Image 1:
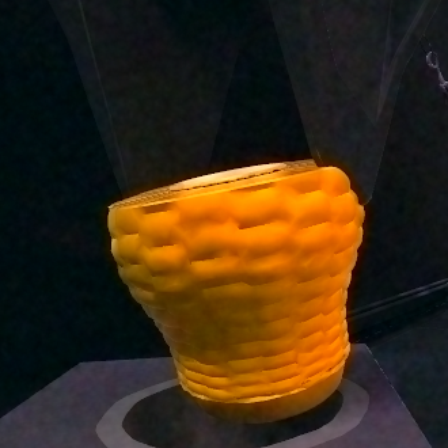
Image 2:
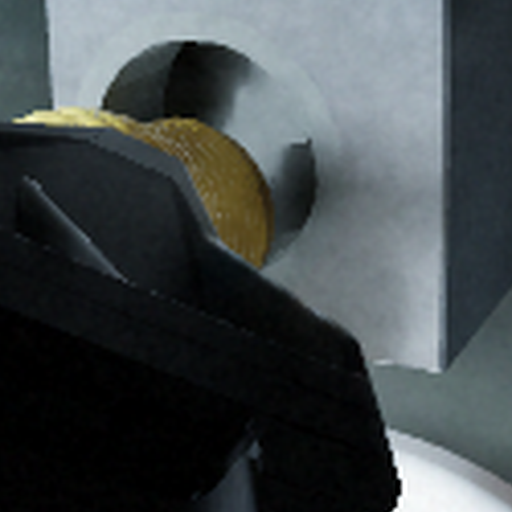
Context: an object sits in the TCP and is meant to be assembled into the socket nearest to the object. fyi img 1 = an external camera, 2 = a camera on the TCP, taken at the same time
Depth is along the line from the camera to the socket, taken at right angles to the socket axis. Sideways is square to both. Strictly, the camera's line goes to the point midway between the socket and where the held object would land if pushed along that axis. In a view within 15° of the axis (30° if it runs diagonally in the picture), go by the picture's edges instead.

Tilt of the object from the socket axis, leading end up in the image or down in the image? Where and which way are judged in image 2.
down

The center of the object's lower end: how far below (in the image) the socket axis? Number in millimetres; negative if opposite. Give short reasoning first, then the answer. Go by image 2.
Leading end at (208, 209), socket at (201, 161)
Gap along the axis ≈ 2.6 mm
Pushed straight in, it lands at (216, 204)
Its miss has a component of 44.1 px down in the image
Scale that way ≈ 6.65 px/mm
Offset = 44.1 / 6.65 = 6.6 mm
So: 6.6

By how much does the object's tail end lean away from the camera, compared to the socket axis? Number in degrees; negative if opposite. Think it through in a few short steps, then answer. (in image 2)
Leading end at (208, 209)
10 mm back along its center line: (165, 222)
If it were straight, that would be at (176, 231)
The difference has a component of 5.5 px farther from the camera
At about 5.67 px/mm, that's 5.5 / 5.67 = 1.0 mm
Its tail end leans asin(1.0 / 10) = 6° that way, so its leading end points closer to the camera
So: 6
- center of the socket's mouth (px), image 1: (232, 405)
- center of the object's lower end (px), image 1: (269, 384)
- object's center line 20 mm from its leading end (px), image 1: (246, 273)
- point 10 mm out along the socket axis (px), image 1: (225, 348)
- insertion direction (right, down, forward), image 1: [0.07, 0.98, 0.19]
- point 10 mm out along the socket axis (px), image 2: (169, 181)
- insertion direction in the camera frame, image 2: [0.52, -0.18, 0.84]
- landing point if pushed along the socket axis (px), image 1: (270, 398)

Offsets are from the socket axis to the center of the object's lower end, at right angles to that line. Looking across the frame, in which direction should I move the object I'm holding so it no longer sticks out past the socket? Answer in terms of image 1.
To the left.

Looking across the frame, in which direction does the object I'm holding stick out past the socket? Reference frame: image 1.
To the right.
